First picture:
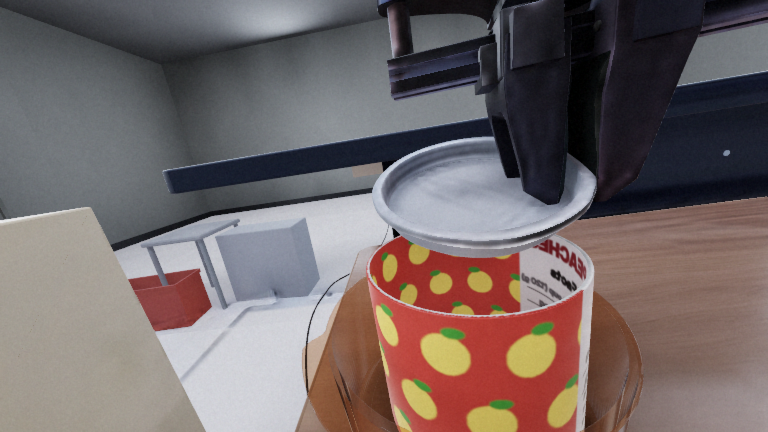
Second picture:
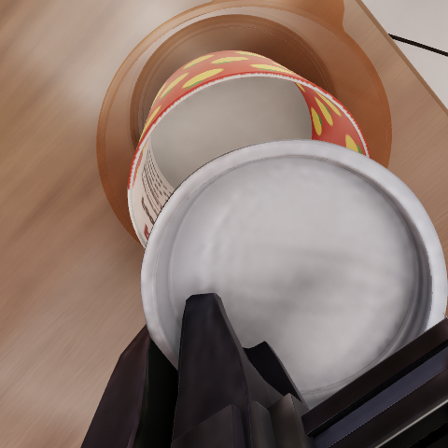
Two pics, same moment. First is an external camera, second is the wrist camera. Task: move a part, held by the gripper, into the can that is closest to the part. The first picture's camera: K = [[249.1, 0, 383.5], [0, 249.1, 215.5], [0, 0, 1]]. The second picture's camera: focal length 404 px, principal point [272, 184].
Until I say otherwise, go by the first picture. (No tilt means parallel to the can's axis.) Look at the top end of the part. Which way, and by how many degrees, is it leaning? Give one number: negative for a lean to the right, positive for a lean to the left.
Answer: -2°
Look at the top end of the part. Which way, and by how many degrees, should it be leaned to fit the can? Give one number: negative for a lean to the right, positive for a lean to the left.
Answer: +2°
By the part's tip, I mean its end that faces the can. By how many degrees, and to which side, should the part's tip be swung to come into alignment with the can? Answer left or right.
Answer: 2 degrees, right
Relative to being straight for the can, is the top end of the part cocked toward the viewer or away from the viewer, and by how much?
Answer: Toward the viewer, 19°
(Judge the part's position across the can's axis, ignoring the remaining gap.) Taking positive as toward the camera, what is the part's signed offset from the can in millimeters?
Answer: -16 mm
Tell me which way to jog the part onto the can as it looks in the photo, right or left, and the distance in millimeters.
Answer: Left, 3 millimeters
